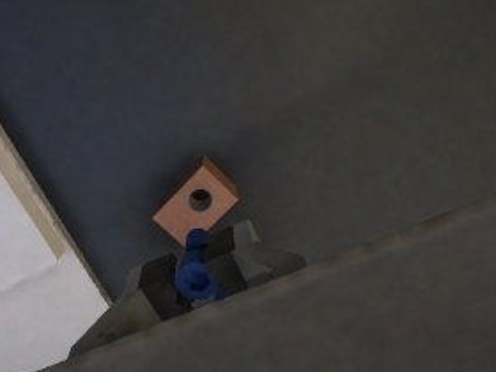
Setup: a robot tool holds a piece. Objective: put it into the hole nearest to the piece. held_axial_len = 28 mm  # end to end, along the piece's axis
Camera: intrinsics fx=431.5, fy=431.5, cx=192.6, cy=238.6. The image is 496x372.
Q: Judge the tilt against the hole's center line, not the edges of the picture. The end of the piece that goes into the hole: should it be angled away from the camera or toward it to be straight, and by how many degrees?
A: Away from the camera, 6°

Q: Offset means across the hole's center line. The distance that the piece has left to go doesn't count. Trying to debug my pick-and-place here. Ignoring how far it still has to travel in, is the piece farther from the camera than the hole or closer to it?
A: Farther

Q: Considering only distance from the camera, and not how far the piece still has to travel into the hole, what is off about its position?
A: It is too far from the camera

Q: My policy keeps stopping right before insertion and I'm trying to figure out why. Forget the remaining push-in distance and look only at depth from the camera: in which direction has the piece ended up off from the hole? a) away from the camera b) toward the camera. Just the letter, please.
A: a
